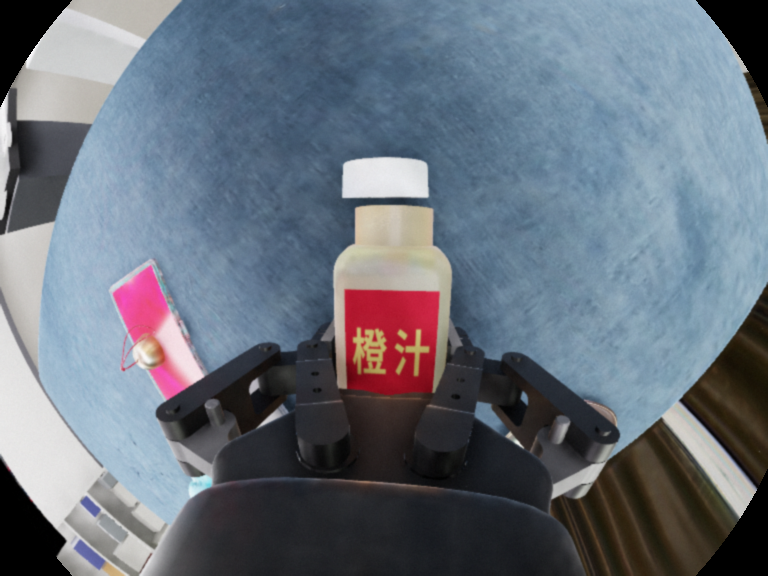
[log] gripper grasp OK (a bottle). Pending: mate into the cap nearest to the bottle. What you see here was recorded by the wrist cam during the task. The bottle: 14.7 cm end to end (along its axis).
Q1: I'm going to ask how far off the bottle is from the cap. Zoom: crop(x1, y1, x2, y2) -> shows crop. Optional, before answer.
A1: crop(200, 140, 510, 450)
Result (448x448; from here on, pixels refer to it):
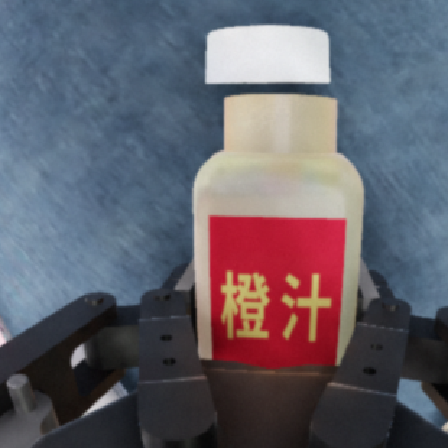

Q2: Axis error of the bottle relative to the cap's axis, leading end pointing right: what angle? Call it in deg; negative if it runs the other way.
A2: 1

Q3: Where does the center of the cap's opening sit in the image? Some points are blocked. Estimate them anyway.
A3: x=268, y=82

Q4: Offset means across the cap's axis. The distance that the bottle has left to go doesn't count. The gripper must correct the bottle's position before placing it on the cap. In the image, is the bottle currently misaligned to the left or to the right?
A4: To the right

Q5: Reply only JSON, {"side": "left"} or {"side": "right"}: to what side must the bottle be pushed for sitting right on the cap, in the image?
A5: {"side": "left"}

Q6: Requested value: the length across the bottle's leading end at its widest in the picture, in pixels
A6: 113 px

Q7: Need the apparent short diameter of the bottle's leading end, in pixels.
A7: 10 px

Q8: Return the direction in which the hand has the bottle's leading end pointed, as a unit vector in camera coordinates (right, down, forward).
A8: [0.01, -0.98, -0.18]

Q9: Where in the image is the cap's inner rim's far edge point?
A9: x=268, y=82

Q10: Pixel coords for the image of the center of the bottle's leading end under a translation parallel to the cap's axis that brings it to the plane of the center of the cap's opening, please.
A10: x=280, y=82

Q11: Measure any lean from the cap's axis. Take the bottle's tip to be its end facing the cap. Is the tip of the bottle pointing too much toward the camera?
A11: No

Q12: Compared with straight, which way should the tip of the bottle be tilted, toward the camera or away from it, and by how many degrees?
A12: Toward the camera, 7°

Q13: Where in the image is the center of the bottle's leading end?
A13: x=280, y=99

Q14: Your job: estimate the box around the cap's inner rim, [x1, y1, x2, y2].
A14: [212, 82, 323, 83]

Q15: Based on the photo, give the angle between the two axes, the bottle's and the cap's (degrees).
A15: 7 deg
